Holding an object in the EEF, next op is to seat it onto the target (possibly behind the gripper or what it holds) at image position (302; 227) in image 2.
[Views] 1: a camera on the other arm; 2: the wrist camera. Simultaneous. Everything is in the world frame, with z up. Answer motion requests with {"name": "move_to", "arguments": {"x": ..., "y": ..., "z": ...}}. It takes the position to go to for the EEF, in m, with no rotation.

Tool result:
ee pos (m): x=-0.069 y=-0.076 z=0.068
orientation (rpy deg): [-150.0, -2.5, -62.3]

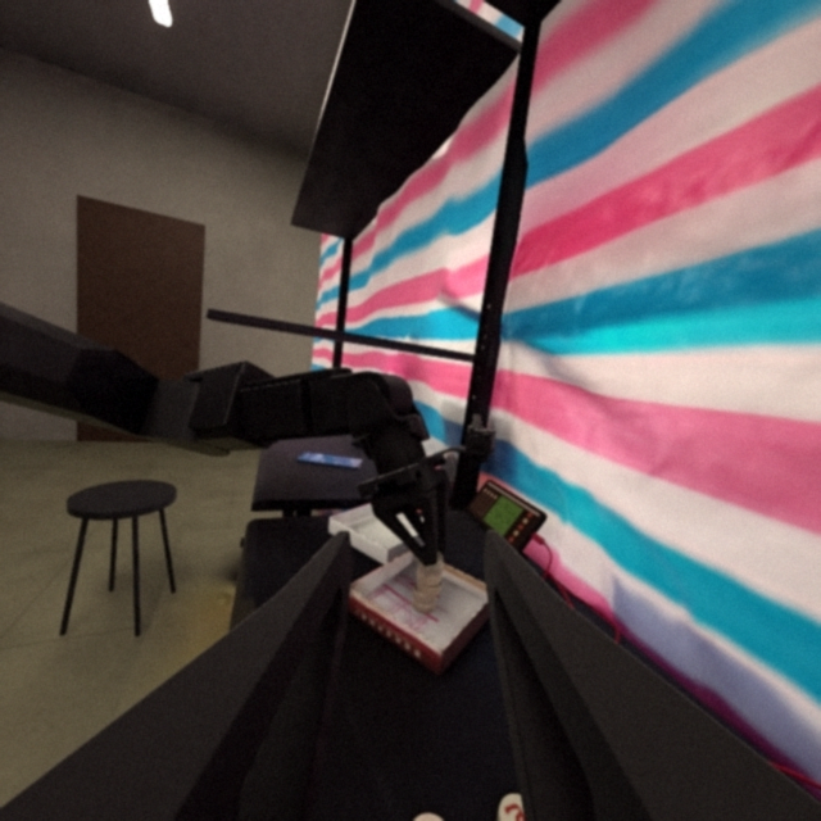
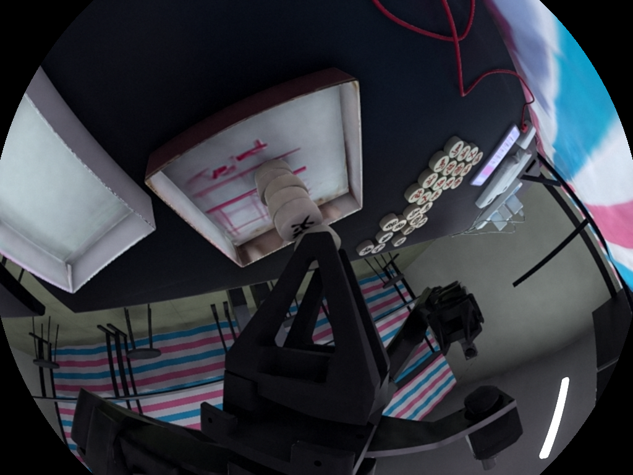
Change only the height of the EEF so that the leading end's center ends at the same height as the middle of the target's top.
{"name": "move_to", "arguments": {"x": -0.069, "y": -0.076, "z": 0.063}}
